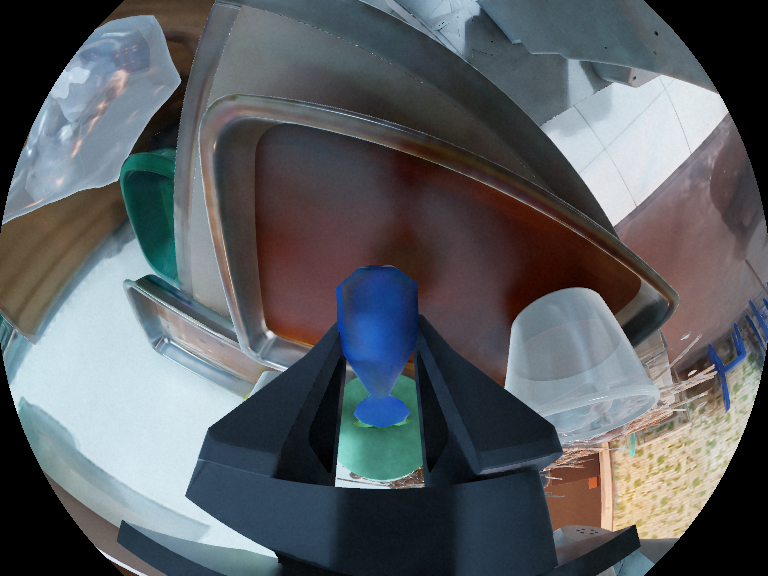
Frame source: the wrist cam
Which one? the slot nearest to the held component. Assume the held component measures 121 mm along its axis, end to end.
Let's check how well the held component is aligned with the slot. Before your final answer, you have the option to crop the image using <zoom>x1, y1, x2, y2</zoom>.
<zoom>280, 250, 490, 460</zoom>
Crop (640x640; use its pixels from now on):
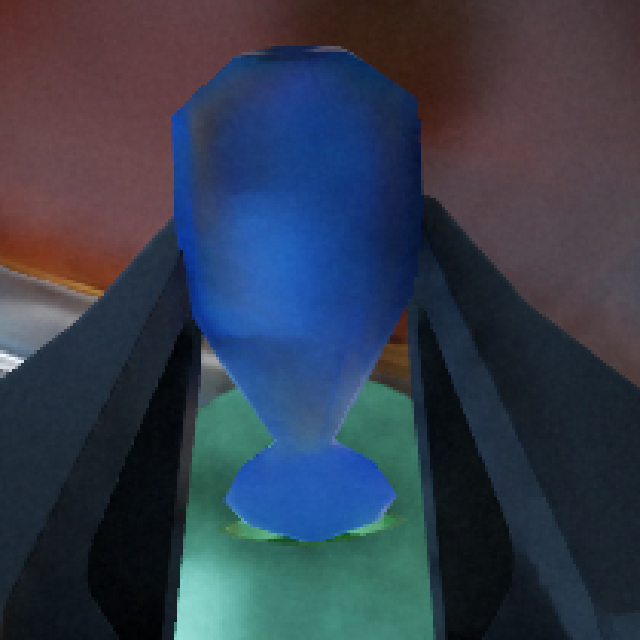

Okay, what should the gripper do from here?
Swing the held component's back end 9° toward the bottom of the picture, pivoting on its leading end. Shift the held component 4 mm toward the top of the picture. Then guide it straight in.

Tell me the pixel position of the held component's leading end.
(312, 536)

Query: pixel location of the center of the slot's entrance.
(311, 527)

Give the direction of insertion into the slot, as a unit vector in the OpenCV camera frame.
[0.02, 0.68, 0.73]

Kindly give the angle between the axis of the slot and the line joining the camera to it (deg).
14°

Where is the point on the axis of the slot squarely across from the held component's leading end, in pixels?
(310, 519)

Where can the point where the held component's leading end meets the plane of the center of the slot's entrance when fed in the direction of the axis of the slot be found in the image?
(313, 542)

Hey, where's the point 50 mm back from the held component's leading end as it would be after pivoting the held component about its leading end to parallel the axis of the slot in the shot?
(305, 464)
